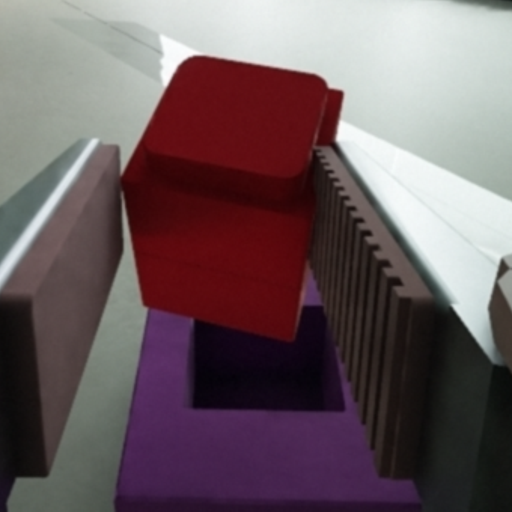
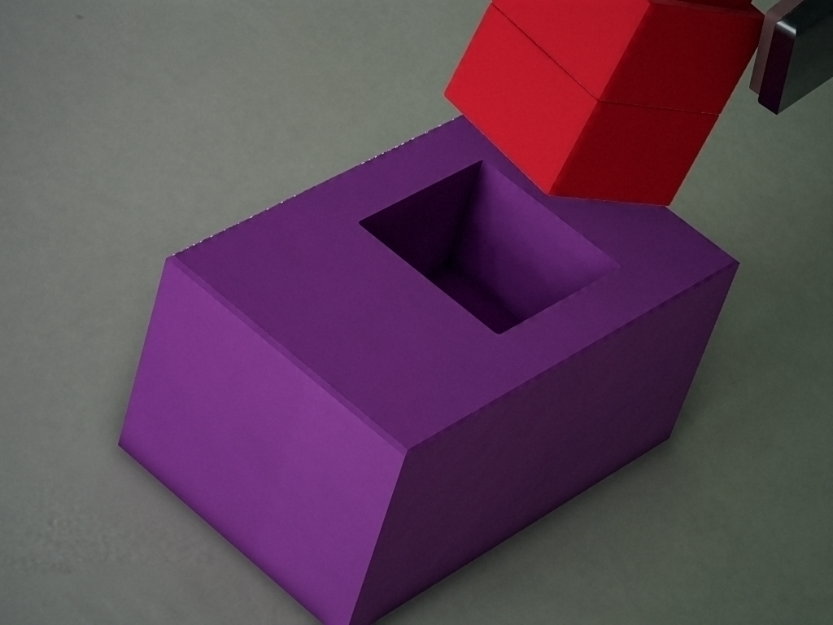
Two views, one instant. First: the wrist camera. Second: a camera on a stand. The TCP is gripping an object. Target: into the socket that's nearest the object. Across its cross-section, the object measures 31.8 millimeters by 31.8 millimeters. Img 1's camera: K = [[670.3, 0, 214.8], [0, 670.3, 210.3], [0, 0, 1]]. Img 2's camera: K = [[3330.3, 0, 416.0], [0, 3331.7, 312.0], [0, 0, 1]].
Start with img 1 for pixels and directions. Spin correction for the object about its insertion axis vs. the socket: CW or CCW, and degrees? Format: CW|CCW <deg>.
CCW 14
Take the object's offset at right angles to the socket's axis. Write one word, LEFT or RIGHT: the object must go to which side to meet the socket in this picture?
RIGHT
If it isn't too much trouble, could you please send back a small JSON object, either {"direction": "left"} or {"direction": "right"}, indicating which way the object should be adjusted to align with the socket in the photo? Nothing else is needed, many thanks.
{"direction": "right"}
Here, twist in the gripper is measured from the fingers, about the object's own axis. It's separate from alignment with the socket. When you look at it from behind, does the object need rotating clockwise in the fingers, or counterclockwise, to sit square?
counterclockwise
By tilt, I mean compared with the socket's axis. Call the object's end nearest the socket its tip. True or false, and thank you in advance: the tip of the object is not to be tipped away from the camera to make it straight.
True
